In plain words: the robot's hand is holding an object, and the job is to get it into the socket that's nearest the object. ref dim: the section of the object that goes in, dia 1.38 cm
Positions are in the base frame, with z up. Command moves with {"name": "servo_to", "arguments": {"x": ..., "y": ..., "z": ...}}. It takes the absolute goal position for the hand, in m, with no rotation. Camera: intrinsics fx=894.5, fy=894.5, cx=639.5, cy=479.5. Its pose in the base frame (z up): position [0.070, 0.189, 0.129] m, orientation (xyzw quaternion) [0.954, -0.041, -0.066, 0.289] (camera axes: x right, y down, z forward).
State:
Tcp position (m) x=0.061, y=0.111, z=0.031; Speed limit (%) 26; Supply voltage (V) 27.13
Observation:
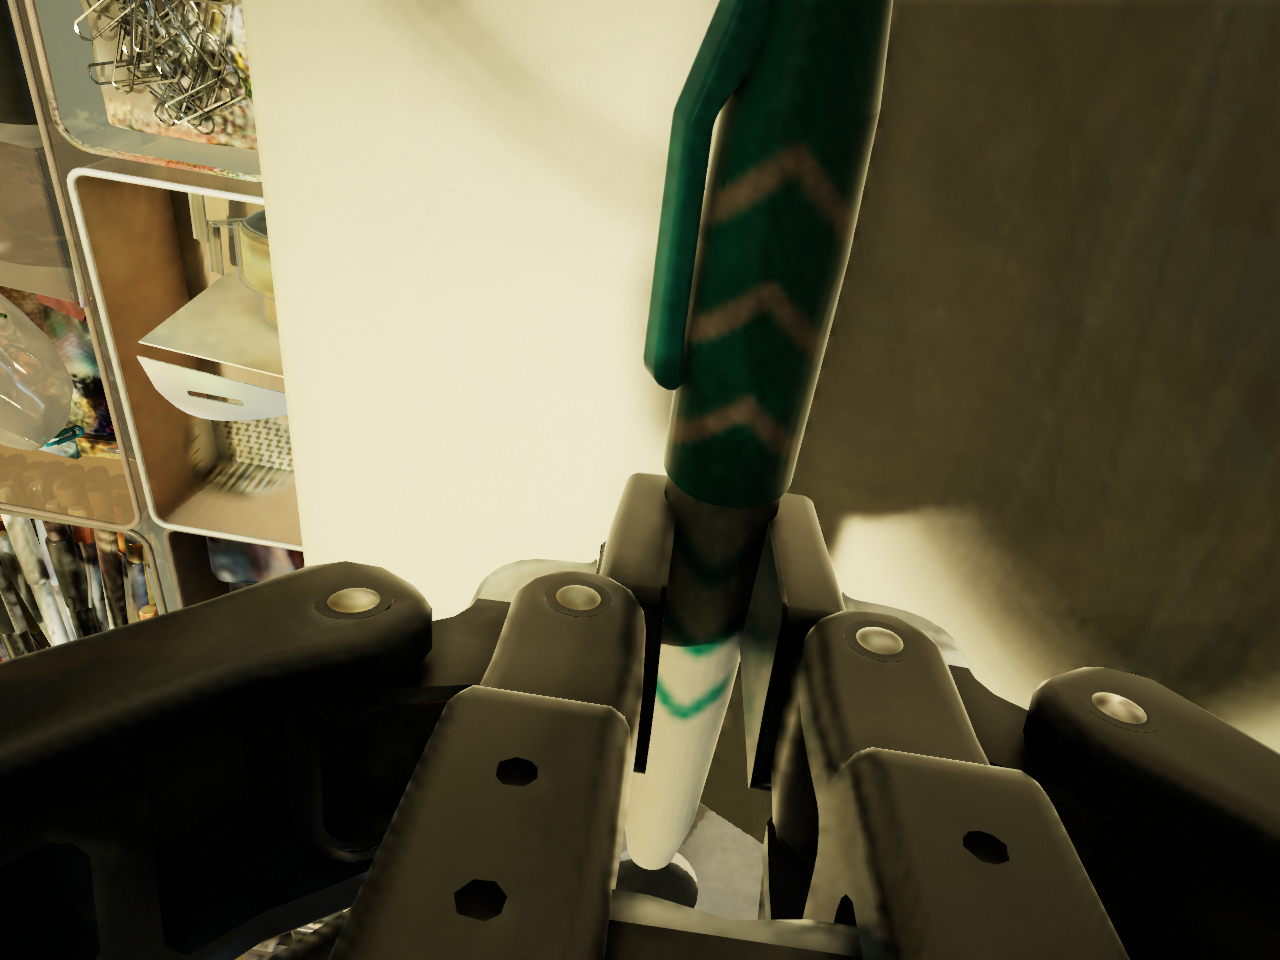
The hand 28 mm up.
{"name": "servo_to", "arguments": {"x": 0.061, "y": 0.111, "z": 0.059}}
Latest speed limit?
26%
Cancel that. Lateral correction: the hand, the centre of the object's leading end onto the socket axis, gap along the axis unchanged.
{"name": "servo_to", "arguments": {"x": 0.061, "y": 0.111, "z": 0.038}}
